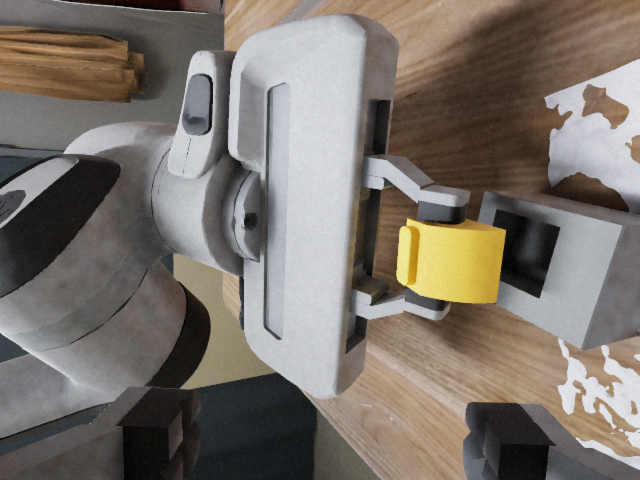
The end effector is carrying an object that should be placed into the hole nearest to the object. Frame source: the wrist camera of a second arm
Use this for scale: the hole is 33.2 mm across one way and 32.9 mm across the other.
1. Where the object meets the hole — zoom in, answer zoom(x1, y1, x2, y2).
zoom(390, 130, 620, 360)
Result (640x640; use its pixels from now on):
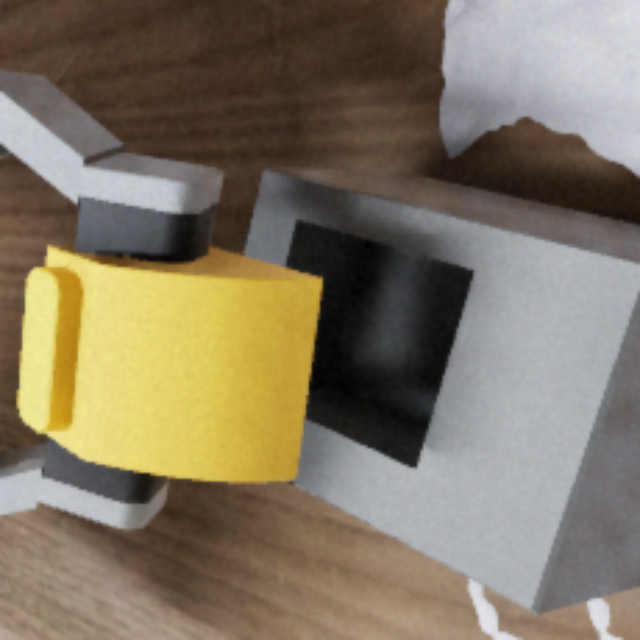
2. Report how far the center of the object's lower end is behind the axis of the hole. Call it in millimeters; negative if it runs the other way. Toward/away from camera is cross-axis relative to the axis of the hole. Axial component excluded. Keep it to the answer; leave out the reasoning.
5
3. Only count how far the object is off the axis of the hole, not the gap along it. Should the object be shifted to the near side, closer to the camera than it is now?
Yes
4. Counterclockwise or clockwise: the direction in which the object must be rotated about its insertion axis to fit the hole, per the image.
clockwise
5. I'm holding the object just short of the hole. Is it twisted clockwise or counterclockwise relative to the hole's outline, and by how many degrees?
Counterclockwise, 5 degrees.
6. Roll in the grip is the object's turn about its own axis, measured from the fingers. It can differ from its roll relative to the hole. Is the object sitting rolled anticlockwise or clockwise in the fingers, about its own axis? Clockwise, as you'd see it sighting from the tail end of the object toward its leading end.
anticlockwise
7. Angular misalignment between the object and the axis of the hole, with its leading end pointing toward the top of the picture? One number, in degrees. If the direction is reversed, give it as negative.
-1
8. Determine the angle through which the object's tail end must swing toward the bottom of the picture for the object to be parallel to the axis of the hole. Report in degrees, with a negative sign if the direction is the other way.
1
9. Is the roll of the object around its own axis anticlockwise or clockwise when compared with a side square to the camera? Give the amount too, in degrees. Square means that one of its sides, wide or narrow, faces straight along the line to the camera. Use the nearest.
clockwise, 17°
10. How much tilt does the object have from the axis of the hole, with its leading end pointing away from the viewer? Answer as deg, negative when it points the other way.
-12
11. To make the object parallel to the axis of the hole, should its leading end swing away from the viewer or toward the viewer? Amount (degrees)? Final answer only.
away, 12°
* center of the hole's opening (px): (353, 338)
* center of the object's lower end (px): (244, 353)
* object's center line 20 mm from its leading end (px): (136, 359)
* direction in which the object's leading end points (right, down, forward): [0.96, -0.03, 0.27]
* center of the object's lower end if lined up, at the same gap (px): (270, 343)
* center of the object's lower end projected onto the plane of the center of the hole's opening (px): (326, 348)
